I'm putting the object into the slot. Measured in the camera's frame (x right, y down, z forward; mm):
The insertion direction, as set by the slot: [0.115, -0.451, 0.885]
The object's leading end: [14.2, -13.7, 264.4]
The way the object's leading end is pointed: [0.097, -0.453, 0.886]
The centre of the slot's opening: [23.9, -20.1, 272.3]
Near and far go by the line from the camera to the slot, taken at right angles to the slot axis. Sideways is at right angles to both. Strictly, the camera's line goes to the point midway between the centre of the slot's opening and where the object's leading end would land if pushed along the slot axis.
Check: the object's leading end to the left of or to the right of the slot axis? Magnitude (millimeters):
Left, 8.3 mm
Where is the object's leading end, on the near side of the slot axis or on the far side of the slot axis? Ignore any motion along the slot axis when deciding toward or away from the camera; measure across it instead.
Far side
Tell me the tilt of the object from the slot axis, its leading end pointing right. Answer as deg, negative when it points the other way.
-1.0
